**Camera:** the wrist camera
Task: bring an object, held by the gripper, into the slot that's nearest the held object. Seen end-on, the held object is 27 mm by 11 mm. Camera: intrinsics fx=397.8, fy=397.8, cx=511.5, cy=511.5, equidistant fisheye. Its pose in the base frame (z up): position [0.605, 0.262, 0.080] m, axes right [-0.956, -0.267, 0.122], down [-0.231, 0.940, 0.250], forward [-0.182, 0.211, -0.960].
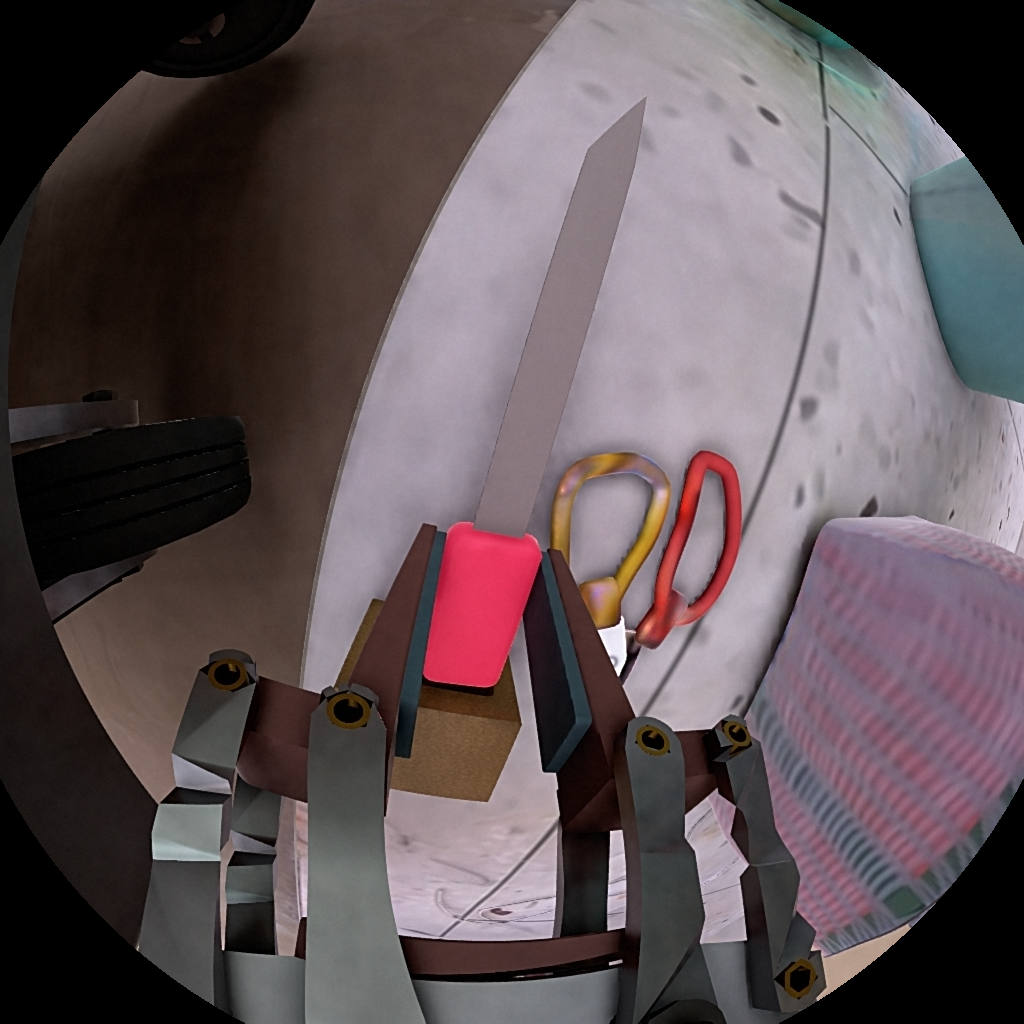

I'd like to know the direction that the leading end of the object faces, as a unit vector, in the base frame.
[-0.03, 0.98, -0.18]
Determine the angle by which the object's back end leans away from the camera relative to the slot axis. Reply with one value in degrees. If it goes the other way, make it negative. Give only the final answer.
-10
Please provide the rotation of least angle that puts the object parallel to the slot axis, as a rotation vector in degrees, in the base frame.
[10, 0, -2]
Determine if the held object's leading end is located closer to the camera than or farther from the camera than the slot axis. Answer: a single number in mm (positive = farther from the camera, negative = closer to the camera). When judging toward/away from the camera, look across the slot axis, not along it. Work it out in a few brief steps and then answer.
Leading end at (458, 675), slot at (456, 680)
Gap along the axis ≈ 7.4 mm
Pushed straight in, it lands at (453, 691)
Its miss has a component of 10.7 px closer to the camera
Scale that way ≈ 1.65 px/mm
Offset = 10.7 / 1.65 = 6.5 mm
Final answer: -6.5
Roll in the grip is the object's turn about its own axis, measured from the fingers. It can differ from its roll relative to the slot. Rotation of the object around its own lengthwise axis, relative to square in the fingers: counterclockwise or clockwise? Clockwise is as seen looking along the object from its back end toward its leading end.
counterclockwise
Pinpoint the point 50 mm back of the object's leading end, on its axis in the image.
(491, 557)
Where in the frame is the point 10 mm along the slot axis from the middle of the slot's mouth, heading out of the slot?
(462, 660)
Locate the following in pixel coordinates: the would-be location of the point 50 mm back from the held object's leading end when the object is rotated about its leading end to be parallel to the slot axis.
(493, 545)
